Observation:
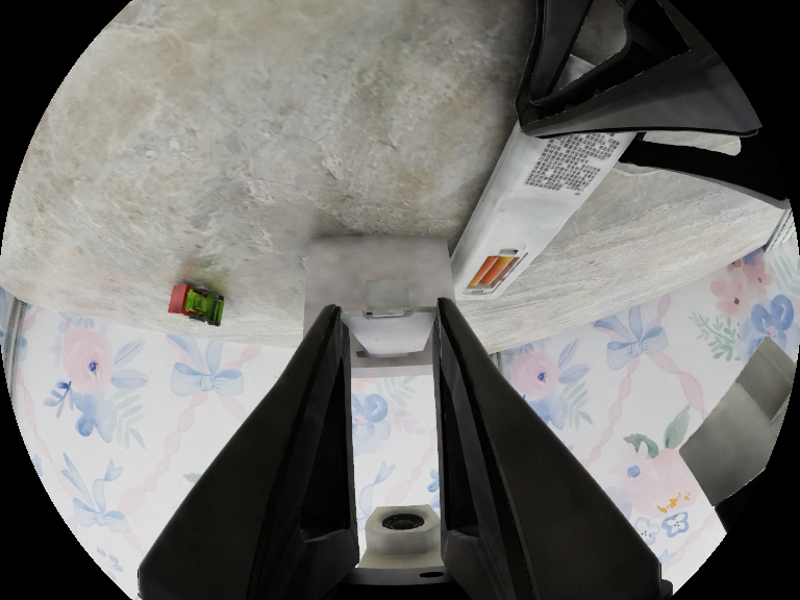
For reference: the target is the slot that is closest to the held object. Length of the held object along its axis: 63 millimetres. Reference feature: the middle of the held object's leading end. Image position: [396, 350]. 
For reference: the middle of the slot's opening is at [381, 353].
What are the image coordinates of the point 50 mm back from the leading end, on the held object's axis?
[390, 322]
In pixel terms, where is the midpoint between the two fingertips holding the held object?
[390, 321]
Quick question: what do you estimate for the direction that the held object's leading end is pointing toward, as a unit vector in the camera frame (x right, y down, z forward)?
[0.02, 0.34, 0.94]
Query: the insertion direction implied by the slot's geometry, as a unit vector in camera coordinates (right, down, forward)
[-0.08, 0.36, 0.93]
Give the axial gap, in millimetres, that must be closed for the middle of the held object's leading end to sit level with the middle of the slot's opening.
Unclear from nearly end-on: probably 5 to 20 mm. A look from the side would settle it.
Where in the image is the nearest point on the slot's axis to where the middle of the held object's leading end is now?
[382, 348]
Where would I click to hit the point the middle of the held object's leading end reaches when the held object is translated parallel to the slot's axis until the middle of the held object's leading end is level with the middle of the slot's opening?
[394, 355]
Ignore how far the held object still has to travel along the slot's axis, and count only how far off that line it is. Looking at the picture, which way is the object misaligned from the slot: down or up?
Down
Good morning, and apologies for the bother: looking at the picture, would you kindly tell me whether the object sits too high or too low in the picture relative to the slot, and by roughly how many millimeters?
Too low, by 0.9 mm
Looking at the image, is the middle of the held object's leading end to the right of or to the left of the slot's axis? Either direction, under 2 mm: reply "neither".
right
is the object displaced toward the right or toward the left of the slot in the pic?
toward the right
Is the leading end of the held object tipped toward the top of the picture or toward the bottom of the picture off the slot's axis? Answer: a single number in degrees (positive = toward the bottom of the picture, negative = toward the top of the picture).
-1
